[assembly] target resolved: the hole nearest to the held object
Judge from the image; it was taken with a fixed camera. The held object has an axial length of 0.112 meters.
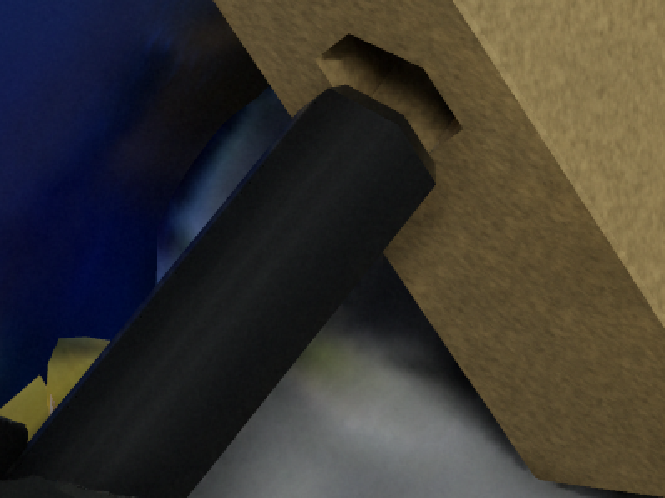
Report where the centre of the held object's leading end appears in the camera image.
(378, 132)
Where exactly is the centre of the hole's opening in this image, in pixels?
(388, 94)
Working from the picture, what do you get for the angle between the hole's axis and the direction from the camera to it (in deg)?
61°
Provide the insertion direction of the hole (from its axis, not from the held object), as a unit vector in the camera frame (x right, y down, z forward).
[0.53, -0.70, 0.47]
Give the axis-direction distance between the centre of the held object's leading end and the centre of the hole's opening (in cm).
0.40 cm
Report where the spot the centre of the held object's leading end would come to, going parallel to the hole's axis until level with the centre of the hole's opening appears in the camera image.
(398, 105)
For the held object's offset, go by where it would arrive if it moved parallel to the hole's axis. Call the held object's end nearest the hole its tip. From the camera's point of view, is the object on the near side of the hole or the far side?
The far side.
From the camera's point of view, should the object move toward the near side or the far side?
Toward the near side.
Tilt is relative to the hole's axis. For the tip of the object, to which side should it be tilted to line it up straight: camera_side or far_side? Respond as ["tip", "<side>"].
["tip", "far_side"]
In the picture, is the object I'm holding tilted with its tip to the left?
No
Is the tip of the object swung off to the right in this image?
Yes.
